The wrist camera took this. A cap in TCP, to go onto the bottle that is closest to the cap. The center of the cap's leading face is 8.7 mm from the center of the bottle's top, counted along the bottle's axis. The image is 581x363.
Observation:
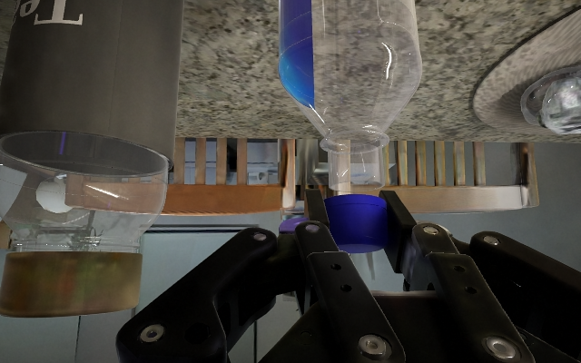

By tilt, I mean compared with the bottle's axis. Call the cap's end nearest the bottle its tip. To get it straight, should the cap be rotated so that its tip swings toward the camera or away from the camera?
Toward the camera
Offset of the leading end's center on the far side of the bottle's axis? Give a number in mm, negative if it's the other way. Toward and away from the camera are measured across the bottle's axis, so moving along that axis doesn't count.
-2.8
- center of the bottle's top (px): [356, 186]
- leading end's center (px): [351, 204]
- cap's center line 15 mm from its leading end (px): [353, 237]
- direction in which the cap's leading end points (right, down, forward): [0.02, -0.93, 0.36]
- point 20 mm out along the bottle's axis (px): [359, 230]
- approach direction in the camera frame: [-0.01, -0.97, 0.23]
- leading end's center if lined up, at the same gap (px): [357, 205]
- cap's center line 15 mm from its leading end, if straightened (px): [353, 238]
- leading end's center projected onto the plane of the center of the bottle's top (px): [350, 185]
